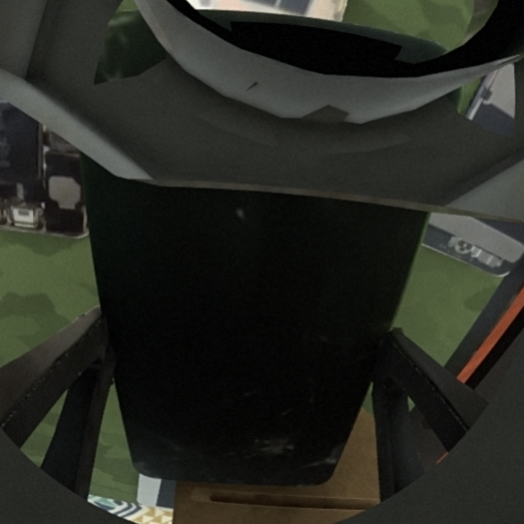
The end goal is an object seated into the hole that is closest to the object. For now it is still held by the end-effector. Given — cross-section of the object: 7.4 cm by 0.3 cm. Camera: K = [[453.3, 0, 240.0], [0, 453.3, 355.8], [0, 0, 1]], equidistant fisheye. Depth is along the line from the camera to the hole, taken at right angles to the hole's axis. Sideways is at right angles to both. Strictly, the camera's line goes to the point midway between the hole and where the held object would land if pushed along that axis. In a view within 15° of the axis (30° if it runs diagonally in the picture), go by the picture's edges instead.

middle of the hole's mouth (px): (307, 502)
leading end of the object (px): (231, 481)
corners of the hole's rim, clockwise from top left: (210, 489), (393, 499), (395, 510), (209, 501)
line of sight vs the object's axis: 30°
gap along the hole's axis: 2.8 mm
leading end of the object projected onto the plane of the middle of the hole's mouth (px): (230, 485)

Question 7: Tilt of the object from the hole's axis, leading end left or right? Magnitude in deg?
5° right

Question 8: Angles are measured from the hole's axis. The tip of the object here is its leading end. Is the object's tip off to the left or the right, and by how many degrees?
The right, 5°
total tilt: 5°
